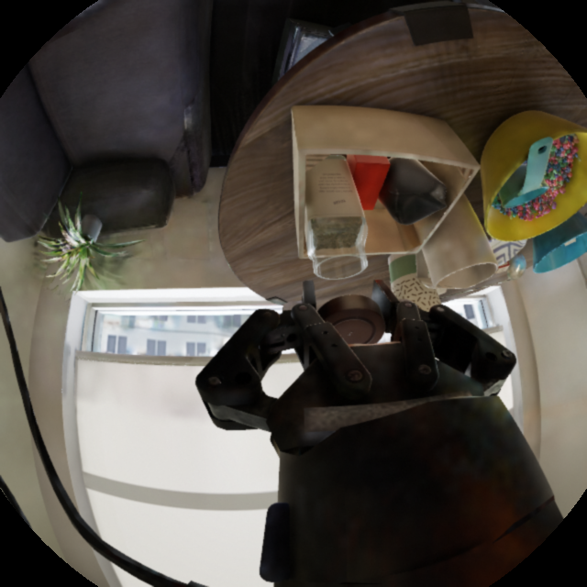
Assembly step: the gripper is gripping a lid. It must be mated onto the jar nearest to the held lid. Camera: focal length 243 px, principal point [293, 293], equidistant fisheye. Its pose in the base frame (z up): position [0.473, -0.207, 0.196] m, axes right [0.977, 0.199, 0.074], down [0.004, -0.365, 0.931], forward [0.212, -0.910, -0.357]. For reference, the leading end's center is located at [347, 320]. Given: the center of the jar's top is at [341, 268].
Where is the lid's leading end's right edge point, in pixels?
[381, 313]
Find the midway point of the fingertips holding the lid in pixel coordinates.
[342, 290]
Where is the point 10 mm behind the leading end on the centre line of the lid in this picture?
[350, 331]
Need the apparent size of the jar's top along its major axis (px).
54 px
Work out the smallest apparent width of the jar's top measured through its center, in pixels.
24 px
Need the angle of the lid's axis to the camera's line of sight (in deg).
48°
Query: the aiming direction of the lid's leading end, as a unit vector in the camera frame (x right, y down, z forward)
[0.02, -0.65, 0.76]
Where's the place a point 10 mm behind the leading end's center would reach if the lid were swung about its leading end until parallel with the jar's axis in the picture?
[349, 335]
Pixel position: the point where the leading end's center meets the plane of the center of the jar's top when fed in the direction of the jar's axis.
[339, 268]
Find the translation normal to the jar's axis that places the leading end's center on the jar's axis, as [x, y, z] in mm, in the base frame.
[0.9, 0.0, 0.0]
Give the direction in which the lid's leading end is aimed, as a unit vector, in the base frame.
[0.18, -0.46, -0.87]
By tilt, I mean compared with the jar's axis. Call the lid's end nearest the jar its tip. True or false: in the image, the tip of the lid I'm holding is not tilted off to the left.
False
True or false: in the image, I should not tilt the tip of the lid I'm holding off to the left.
True
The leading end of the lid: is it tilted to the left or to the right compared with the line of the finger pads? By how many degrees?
Right, 1°
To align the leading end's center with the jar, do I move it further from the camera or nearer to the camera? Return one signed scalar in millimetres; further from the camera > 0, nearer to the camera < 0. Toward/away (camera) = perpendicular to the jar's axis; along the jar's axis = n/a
0
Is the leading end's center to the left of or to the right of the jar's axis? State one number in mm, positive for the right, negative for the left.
-1
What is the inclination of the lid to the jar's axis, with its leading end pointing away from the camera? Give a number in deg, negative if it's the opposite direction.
29
